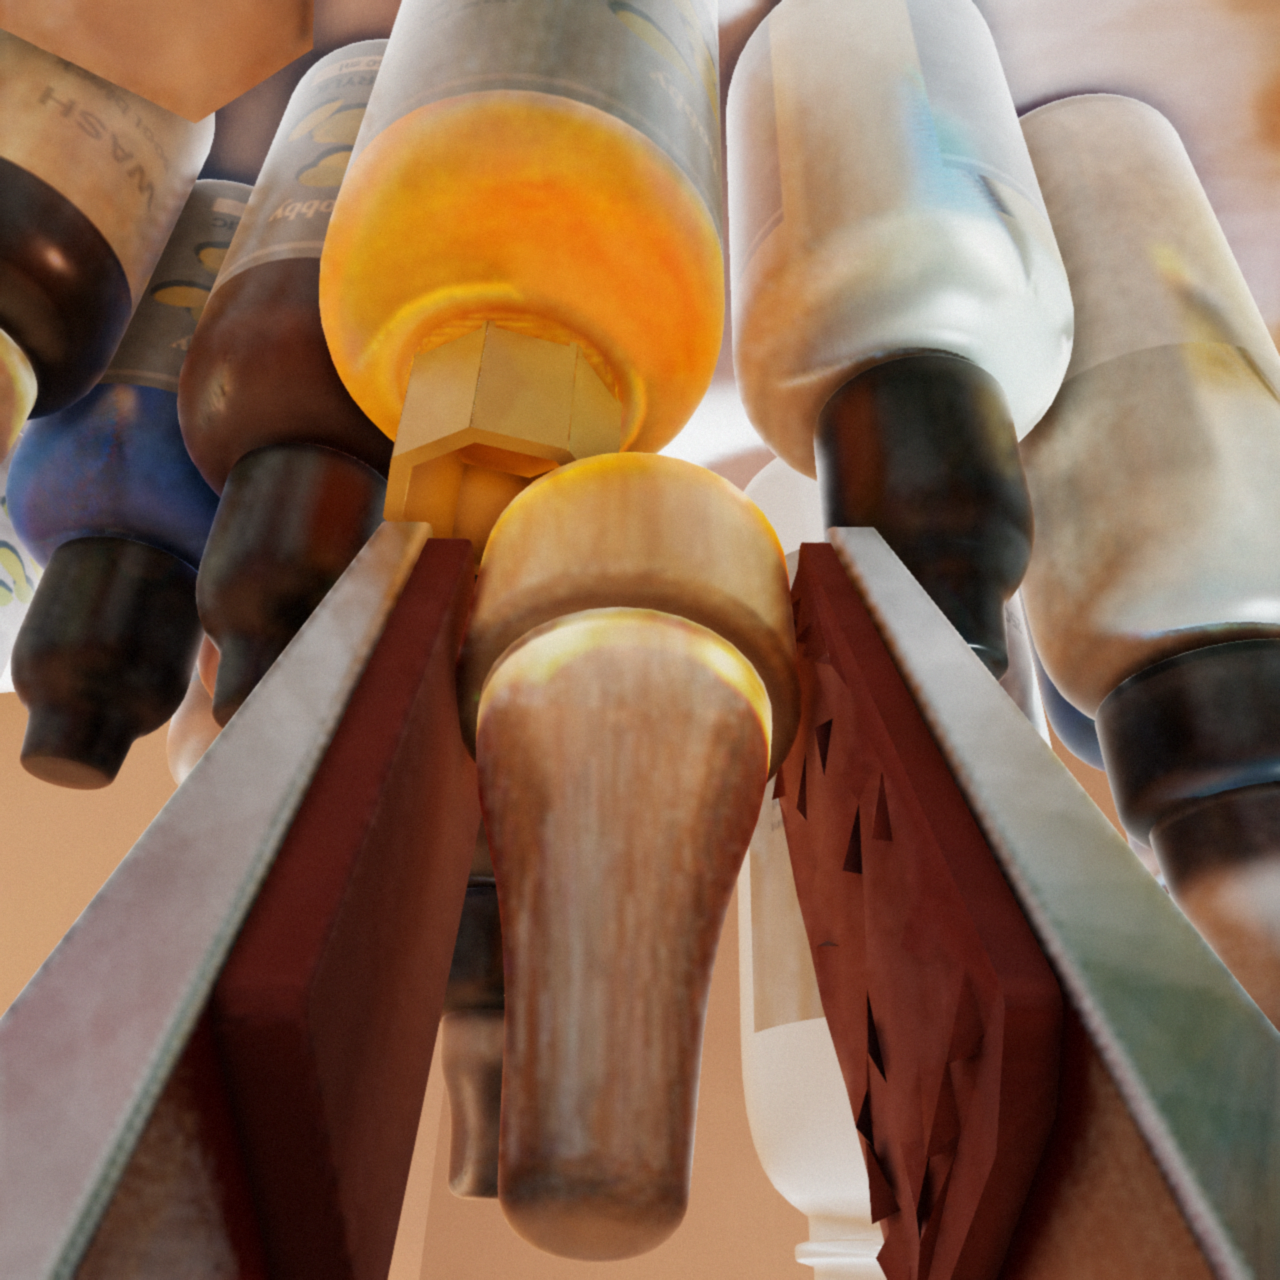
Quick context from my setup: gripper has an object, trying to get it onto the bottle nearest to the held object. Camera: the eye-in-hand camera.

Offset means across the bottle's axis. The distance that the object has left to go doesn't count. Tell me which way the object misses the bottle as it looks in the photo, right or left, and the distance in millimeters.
Right, 11 millimeters

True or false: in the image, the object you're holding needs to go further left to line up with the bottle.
True

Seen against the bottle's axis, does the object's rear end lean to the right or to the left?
Left

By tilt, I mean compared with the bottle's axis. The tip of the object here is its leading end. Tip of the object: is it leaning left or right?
Right.

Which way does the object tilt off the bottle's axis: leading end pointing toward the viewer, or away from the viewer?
Away

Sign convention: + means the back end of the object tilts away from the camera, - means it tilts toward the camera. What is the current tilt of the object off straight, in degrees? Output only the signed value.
-19

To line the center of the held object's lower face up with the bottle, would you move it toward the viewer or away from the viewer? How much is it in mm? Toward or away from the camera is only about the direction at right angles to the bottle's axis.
Toward, 1 mm

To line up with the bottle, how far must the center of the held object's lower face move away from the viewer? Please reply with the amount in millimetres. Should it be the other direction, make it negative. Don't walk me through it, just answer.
-1

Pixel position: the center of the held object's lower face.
(634, 587)

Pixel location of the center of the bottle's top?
(497, 512)

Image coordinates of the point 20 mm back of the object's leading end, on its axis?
(621, 780)

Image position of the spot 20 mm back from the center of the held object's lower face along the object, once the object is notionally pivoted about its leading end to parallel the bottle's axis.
(622, 839)

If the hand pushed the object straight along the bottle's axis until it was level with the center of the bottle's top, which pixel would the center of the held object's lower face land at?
(636, 535)

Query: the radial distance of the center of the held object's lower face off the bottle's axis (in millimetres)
11 mm
